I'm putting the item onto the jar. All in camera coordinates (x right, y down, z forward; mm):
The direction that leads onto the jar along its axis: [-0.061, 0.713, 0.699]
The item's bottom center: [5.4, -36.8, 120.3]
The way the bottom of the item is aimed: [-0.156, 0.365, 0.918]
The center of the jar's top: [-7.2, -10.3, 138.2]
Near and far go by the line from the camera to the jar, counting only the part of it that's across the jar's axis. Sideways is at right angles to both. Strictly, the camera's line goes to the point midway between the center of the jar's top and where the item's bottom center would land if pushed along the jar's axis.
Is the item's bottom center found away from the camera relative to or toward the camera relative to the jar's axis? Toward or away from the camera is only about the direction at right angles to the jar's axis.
Away
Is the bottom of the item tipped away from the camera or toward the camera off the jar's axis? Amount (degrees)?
23 deg away
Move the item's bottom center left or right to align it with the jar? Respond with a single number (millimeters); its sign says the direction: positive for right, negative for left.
-10.4
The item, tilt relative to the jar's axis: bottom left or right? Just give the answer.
Left
